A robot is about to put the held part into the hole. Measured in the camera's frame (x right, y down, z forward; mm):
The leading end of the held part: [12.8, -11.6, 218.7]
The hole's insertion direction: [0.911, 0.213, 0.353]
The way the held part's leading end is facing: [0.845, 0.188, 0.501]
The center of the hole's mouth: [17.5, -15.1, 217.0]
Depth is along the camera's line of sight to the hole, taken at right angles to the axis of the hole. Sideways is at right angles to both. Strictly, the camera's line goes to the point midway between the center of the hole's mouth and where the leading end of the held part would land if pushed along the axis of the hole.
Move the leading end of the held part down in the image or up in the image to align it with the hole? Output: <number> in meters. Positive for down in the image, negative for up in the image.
-0.0047
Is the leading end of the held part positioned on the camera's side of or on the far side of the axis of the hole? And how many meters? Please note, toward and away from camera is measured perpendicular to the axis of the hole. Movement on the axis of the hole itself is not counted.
0.0025 m to the far side
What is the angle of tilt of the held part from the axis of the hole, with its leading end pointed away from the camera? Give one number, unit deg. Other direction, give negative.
9
